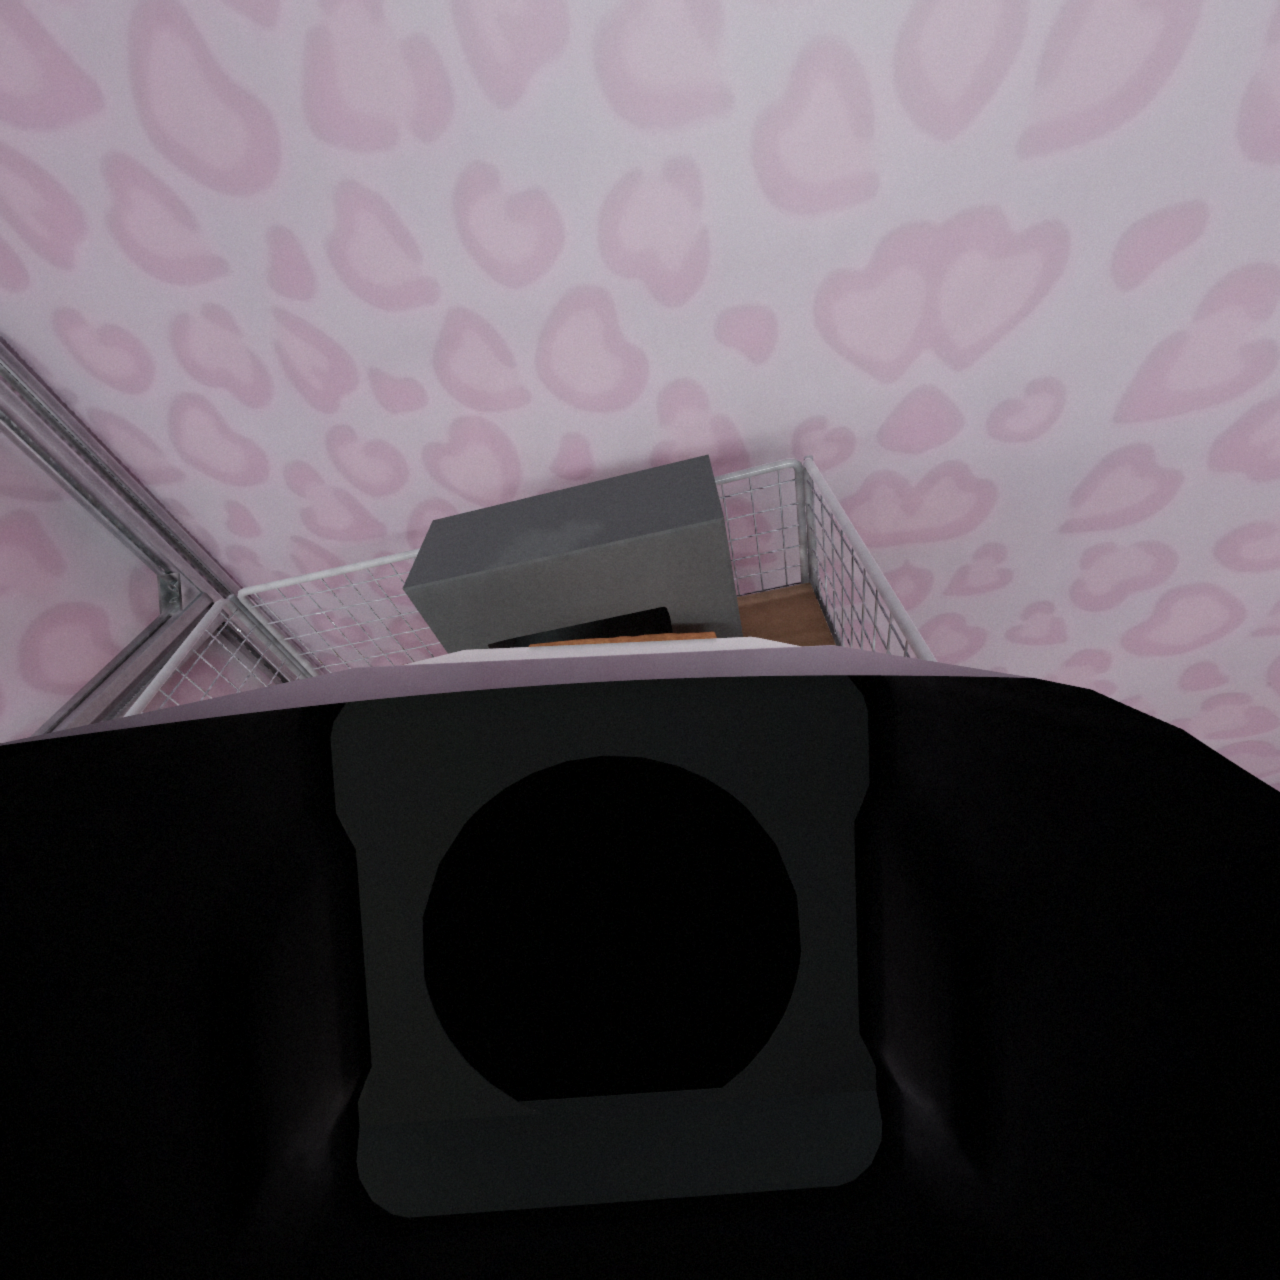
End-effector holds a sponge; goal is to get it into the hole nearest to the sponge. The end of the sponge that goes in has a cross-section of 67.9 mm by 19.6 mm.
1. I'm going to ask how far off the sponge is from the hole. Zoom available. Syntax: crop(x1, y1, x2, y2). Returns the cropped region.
crop(380, 450, 790, 860)
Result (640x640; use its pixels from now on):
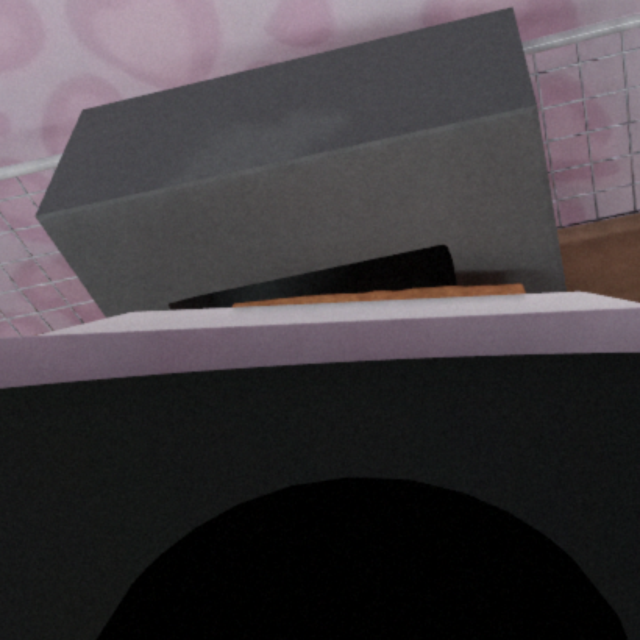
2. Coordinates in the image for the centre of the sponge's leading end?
[379, 316]
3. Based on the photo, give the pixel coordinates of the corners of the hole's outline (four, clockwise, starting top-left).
[163, 300], [447, 243], [466, 311], [201, 361]
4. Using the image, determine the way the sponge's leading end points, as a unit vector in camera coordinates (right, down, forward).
[-0.05, -0.65, 0.76]
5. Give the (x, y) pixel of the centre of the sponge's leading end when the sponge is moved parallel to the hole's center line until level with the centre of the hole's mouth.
[378, 285]
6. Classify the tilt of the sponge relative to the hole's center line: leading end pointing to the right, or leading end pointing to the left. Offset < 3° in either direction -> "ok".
ok
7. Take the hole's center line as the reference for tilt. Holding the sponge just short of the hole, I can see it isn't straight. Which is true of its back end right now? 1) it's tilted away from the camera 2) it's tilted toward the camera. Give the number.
2
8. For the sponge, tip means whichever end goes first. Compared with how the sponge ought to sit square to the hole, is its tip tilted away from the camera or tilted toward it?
Away from the camera
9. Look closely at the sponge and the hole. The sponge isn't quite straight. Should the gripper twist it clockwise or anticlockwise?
anticlockwise
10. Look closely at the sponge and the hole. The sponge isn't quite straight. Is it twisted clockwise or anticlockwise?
clockwise
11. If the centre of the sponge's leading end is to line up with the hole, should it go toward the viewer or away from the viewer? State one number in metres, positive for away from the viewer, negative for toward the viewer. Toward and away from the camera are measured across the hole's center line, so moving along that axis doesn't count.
0.0080
